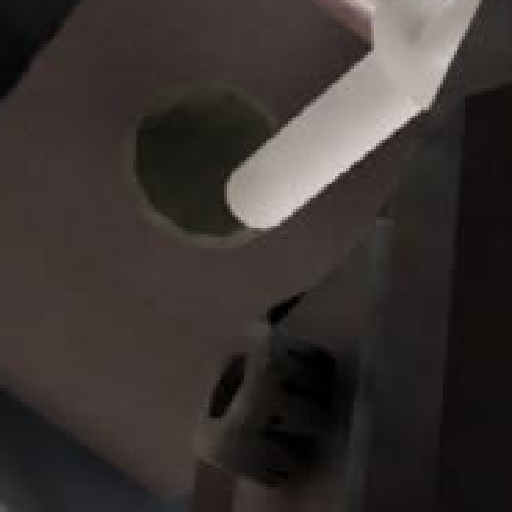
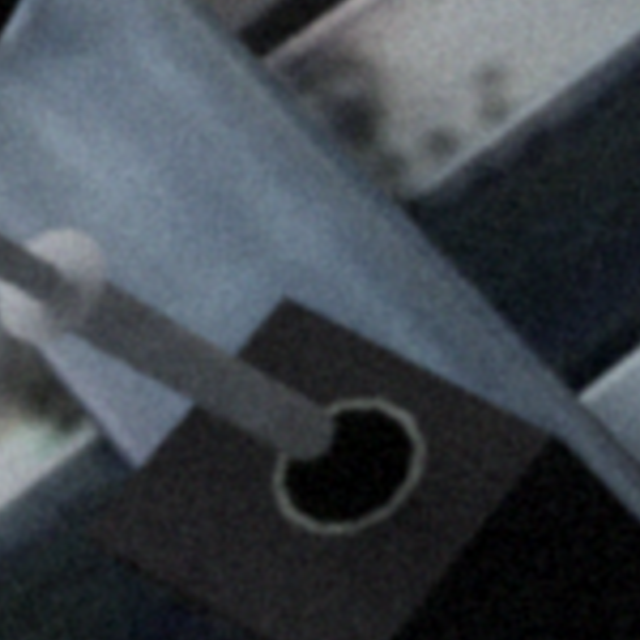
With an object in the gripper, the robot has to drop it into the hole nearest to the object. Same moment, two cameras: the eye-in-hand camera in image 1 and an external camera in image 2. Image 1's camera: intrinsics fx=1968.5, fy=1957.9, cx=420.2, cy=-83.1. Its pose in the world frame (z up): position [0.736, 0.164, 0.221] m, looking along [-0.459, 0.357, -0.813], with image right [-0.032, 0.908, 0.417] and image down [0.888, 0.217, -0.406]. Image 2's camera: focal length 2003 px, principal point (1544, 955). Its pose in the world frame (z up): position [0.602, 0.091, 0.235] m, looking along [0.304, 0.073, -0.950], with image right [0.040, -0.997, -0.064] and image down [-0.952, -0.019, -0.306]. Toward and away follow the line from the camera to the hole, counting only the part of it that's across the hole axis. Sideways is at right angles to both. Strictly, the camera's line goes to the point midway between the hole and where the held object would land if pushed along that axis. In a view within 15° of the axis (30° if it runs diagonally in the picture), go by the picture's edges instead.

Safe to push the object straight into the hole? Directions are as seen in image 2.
Not yet. Swing the object's rear end 9° toward the top of the picture, pivoting on its leading end. Shift the object 4 mm toward the viewer. Then slide it straight in.
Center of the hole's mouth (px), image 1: (209, 160)
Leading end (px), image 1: (256, 197)
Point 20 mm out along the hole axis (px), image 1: (315, 62)
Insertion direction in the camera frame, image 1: [-0.42, 0.41, 0.81]
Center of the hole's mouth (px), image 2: (348, 465)
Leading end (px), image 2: (309, 434)
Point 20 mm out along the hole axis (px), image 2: (177, 319)
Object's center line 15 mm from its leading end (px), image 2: (158, 347)
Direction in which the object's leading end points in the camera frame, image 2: [0.17, 0.19, 0.97]
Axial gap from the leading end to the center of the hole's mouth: 1 mm
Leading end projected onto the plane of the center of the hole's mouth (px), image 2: (316, 440)
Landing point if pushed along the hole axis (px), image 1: (252, 201)
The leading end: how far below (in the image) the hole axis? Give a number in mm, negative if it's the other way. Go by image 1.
3
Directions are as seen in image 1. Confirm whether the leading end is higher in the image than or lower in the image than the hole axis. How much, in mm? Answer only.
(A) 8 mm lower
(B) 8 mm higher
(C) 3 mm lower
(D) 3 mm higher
C
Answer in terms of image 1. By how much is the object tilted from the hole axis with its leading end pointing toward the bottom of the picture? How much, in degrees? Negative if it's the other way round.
7
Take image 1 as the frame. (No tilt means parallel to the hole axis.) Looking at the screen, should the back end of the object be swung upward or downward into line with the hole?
downward
